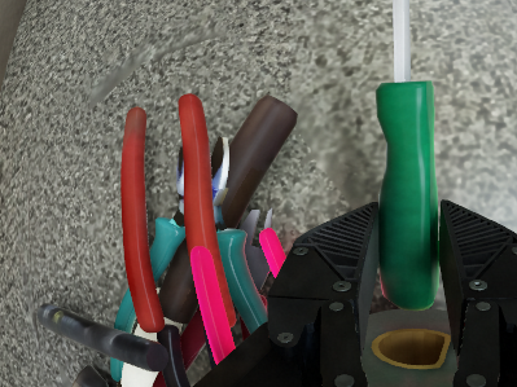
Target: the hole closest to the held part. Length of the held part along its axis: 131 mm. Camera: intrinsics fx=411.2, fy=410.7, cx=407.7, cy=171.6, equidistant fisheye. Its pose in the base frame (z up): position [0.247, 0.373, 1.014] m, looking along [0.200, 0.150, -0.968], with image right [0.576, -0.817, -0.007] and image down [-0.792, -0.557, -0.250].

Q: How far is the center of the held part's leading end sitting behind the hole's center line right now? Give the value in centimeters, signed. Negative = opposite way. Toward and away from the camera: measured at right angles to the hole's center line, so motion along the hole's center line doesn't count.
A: 1.67
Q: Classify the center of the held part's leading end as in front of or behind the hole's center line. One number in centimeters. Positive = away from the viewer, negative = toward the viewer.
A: 1.67
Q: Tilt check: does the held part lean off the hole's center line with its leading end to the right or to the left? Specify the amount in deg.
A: Right, 1°
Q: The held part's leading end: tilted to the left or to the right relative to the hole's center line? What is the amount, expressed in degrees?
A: Right, 1°
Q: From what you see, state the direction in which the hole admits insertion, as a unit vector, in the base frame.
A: [-0.75, -0.54, -0.39]
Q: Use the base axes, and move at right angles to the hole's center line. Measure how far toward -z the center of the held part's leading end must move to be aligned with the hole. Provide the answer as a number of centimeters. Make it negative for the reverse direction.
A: -1.54
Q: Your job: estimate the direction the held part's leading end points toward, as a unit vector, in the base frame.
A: [-0.70, -0.53, -0.47]
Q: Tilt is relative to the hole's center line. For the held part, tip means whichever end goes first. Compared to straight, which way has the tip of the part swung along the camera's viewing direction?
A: Away from the camera
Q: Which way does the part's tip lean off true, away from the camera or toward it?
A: Away
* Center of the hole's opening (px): (414, 347)
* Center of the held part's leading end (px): (413, 304)
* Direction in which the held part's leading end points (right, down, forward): [0.03, 0.97, 0.24]
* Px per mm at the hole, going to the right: 2.4
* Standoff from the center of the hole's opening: 1.17 cm
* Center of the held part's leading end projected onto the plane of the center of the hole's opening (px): (413, 327)
